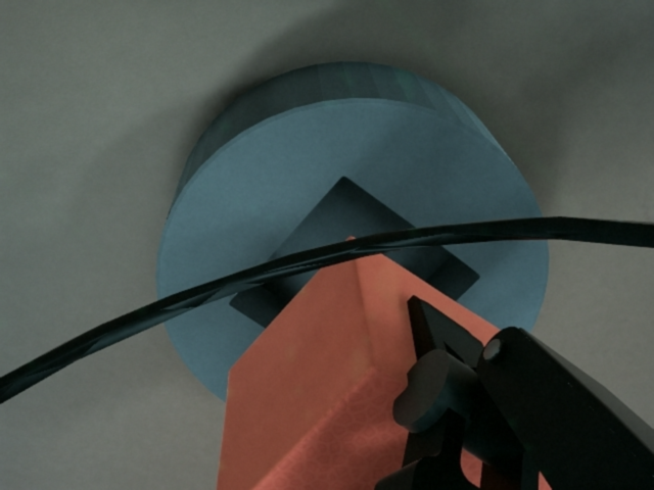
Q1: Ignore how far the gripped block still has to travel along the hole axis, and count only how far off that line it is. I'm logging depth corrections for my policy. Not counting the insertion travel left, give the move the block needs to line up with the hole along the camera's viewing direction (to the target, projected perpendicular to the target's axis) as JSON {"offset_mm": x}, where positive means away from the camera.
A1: {"offset_mm": -4.1}
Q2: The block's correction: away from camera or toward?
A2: Toward the camera.
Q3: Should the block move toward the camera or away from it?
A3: toward
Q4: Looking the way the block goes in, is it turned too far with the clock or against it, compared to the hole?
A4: Against it
